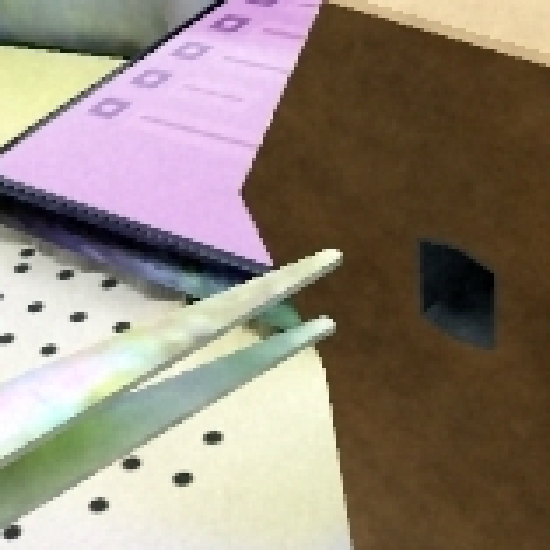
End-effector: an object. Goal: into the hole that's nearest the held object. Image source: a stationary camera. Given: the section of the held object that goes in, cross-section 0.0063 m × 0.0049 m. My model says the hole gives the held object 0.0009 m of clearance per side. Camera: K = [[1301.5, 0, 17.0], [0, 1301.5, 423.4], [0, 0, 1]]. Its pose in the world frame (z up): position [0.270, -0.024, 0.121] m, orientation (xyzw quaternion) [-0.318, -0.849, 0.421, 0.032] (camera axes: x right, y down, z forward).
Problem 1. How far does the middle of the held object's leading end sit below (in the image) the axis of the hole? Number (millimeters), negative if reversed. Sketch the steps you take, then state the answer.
Leading end at [333, 290], hole at [456, 293]
Gap along the axis ≈ 12.2 mm
Pushed straight in, it lands at [454, 208]
Its miss has a component of 71.3 px up in the image
Scale that way ≈ 13.6 px/mm
Offset = 71.3 / 13.6 = 5.2 mm
Final answer: -5.2
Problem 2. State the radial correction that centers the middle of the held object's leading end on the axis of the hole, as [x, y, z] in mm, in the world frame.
[0.0, 0.2, -7.6]
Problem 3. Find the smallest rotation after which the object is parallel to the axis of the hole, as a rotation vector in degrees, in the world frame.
[0, 9, 0]
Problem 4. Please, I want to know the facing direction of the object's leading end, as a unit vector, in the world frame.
[-0.99, -0.01, -0.16]
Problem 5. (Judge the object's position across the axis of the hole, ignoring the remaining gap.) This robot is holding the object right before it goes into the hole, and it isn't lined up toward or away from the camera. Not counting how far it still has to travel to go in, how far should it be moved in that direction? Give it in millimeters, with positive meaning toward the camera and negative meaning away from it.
-5.5 mm
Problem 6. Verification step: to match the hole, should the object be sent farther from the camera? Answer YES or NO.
YES
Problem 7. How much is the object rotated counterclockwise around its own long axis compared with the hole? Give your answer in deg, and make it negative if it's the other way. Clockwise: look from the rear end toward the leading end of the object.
-2
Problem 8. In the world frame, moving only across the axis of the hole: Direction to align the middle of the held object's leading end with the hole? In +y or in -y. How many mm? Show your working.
Move down in the image ≈ 5.2 mm, along [0.00, 0.74, -0.67]
Move away from the camera ≈ 5.5 mm, along [0.00, -0.67, -0.74]
y: 5.2 × 0.74 + 5.5 × -0.67 = 0.2 mm
Final answer: +y, 0.2 mm
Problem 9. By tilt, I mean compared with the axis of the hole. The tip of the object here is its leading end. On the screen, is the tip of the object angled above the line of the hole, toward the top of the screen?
No
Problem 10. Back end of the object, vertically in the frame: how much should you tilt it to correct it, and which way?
6°, down
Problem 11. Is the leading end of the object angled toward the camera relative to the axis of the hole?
No
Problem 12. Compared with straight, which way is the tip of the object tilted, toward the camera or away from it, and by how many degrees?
Away from the camera, 7°
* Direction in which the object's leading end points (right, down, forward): [0.82, -0.39, 0.43]
